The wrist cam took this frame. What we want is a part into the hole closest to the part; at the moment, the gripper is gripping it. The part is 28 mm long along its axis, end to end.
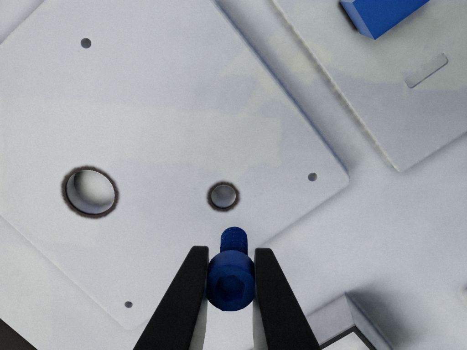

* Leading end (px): (234, 238)
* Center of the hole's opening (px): (223, 197)
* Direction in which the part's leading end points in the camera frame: [0.03, -0.29, 0.96]
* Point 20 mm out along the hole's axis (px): (219, 223)
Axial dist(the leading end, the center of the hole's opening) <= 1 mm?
No
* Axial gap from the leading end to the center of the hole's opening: 33.4 mm
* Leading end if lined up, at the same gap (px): (216, 244)
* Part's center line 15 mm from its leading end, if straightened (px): (232, 267)
